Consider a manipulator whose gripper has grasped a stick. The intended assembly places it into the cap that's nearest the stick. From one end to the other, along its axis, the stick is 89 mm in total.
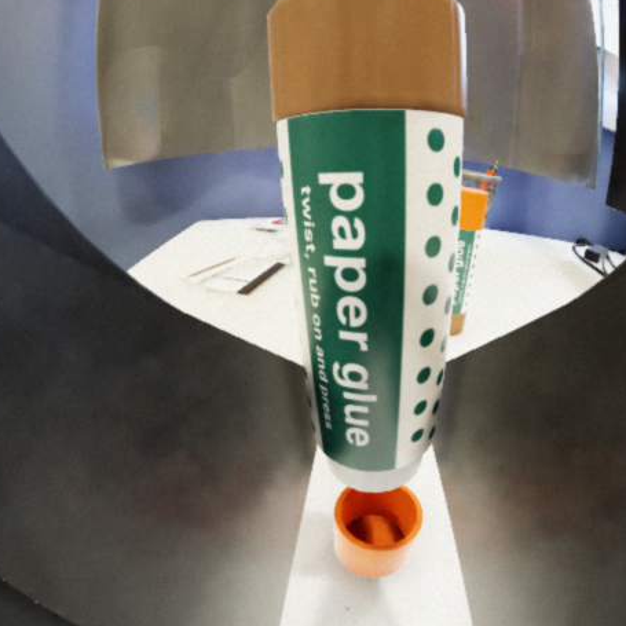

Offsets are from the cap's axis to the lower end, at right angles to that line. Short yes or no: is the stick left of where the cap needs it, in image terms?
Yes

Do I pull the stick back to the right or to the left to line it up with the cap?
right

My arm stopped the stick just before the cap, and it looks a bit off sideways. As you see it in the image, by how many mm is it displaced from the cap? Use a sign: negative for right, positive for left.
+4 mm

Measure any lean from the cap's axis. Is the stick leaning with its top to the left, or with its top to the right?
Top to the left

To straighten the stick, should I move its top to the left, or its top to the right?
Top to the right

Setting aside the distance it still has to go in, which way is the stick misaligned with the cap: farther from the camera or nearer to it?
Nearer

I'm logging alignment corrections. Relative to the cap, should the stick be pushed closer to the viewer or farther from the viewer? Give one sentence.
It should be pushed farther from the viewer.
